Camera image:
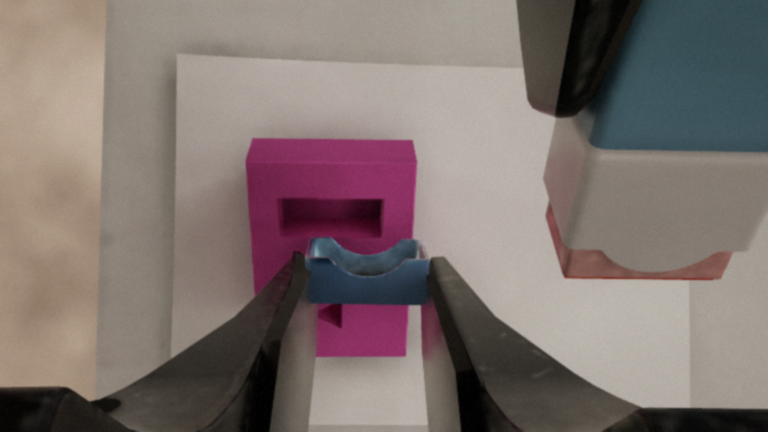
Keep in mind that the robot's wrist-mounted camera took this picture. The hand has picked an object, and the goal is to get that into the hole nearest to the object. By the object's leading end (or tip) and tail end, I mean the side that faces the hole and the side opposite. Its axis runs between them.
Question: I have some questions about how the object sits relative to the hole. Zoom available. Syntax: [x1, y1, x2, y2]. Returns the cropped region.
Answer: [210, 110, 480, 380]
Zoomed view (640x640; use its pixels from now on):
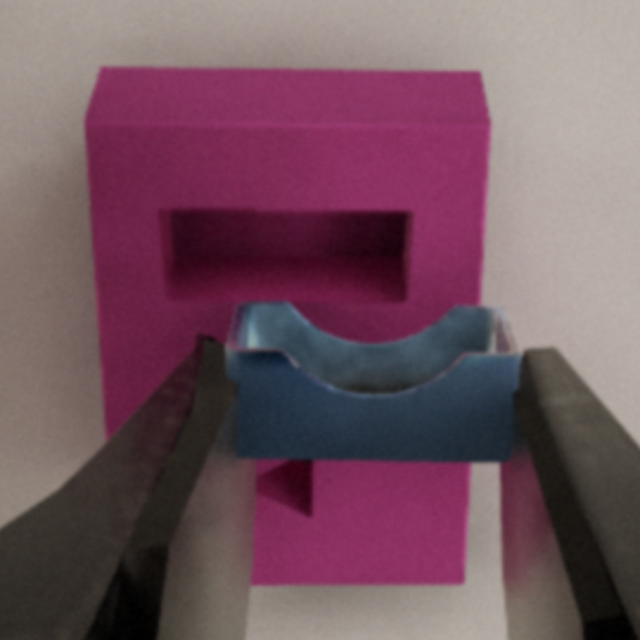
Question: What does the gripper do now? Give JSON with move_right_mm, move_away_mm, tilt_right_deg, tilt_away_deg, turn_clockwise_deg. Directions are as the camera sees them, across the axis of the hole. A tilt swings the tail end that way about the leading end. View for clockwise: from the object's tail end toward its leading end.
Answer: {"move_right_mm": -7.7, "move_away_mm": 0.3, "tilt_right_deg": 1, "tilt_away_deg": 16, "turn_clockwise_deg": -1}
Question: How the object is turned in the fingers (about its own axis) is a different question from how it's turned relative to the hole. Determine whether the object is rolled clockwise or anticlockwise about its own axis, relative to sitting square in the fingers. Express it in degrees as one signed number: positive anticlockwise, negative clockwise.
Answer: -0.7
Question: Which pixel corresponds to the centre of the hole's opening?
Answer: (286, 256)
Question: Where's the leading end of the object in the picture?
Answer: (370, 353)
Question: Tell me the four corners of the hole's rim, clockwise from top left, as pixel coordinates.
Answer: (158, 208), (413, 211), (410, 302), (162, 301)
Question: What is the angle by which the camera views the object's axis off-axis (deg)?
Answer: 16.4
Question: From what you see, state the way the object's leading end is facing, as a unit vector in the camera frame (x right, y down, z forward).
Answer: [-0.04, -0.22, 0.97]
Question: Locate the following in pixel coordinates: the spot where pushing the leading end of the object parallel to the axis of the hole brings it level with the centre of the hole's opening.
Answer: (366, 254)
